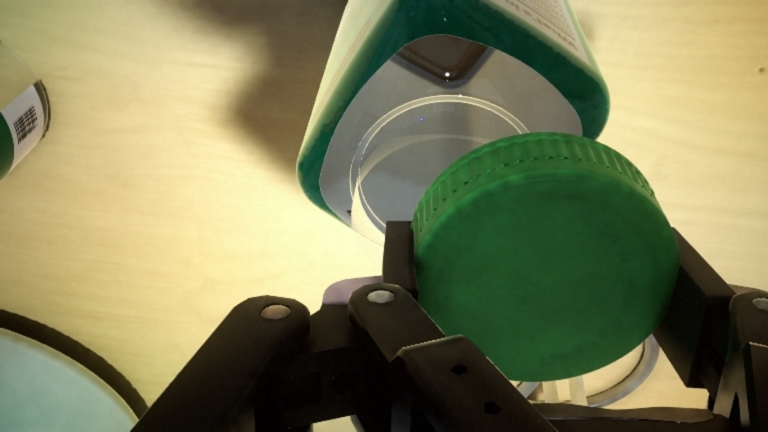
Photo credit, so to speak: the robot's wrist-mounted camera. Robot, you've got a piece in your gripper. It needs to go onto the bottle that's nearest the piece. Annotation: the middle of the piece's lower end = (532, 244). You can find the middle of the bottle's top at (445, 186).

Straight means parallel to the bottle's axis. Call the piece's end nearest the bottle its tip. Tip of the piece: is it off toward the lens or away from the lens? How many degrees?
Away from the lens, 4.0°

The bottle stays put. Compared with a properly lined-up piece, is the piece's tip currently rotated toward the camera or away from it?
The tip is rotated 4.0° away from the camera.

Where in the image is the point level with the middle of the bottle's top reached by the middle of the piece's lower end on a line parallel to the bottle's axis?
(518, 167)

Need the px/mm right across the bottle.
3.5

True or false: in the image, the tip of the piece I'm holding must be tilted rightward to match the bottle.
True

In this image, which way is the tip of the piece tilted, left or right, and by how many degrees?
Left, 2.4 degrees

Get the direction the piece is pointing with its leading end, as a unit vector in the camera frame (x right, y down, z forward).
[0.04, -0.53, 0.85]

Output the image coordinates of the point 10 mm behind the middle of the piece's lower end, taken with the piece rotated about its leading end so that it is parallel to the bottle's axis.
(536, 272)

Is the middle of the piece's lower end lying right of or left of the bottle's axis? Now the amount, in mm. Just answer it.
21.0 mm right

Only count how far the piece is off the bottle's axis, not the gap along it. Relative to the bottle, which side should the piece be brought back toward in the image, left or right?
Left

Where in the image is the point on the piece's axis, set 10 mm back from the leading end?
(538, 269)

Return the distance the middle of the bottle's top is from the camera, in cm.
19.4 cm

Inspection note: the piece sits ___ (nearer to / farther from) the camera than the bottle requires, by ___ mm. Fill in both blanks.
Nearer to, 4.1 mm

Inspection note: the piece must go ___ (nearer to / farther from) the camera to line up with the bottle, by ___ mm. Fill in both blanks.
Farther from, 4.1 mm

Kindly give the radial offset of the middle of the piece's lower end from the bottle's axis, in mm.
21.4
